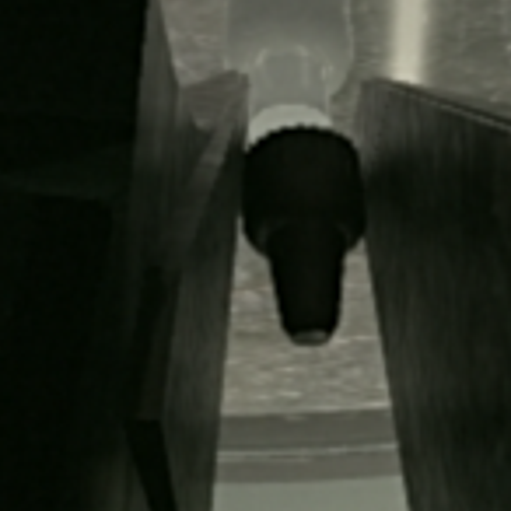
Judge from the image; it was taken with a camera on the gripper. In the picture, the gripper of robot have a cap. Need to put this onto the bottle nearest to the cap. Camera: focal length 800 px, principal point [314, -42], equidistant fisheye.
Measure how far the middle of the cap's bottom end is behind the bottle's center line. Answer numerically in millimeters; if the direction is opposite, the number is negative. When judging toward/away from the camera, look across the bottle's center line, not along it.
-4
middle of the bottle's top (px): [290, 131]
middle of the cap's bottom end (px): [301, 160]
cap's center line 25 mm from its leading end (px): [310, 336]
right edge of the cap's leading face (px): [360, 157]
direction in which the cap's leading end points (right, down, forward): [-0.05, -0.62, 0.78]
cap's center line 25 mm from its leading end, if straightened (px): [308, 335]
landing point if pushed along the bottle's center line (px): [299, 110]
